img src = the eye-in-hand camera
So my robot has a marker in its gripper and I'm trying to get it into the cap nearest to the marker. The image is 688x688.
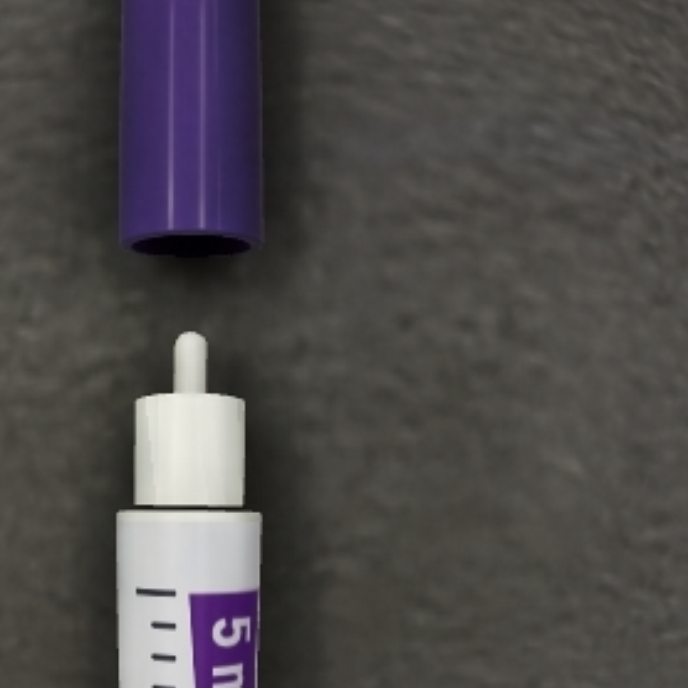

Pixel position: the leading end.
(190, 332)
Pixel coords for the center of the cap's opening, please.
(191, 246)
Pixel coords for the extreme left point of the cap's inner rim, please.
(130, 247)
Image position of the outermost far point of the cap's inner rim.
(191, 256)
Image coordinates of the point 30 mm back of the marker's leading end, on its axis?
(188, 608)
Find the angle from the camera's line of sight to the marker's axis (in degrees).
75 deg
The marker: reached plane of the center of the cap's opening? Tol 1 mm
no
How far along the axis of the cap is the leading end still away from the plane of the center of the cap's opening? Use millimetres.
10.0 mm
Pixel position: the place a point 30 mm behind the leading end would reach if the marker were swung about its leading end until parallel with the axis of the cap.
(191, 596)
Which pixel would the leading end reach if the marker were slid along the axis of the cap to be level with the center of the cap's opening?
(190, 243)
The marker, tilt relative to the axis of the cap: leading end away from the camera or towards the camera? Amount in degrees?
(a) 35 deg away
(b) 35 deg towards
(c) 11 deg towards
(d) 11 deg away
d
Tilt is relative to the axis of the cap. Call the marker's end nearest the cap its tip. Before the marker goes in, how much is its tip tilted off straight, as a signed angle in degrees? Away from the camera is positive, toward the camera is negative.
+11°
